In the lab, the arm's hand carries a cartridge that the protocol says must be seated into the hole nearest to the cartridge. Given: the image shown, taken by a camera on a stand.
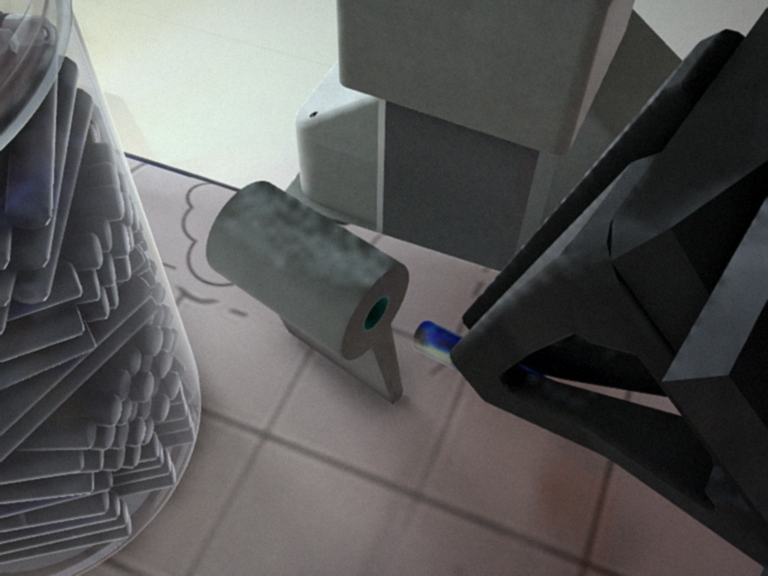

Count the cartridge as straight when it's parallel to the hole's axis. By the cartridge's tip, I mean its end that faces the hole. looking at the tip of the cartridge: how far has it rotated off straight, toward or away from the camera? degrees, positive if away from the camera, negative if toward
+6°
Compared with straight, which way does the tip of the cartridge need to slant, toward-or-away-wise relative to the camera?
Toward the camera
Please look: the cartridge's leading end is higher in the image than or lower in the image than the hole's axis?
Higher
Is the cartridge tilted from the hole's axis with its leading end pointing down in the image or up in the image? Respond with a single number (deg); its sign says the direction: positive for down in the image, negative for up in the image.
+6
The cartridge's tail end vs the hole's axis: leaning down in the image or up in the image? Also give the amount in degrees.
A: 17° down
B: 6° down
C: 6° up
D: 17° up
C
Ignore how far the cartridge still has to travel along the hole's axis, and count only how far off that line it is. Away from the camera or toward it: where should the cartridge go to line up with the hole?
Away from it
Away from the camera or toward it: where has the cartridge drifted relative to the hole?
Toward it
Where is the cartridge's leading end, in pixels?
[419, 333]
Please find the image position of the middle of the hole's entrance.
[376, 313]
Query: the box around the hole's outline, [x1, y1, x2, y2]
[364, 296, 388, 329]
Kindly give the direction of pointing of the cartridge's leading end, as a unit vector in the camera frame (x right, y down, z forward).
[-0.81, -0.38, 0.44]
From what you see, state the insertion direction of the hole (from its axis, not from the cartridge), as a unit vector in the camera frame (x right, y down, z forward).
[-0.79, -0.50, 0.35]
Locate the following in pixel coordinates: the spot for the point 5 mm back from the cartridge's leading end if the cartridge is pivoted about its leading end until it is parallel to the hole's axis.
[437, 345]
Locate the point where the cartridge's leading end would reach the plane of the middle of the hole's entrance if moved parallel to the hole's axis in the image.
[378, 307]
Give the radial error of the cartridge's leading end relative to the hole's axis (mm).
2.0 mm
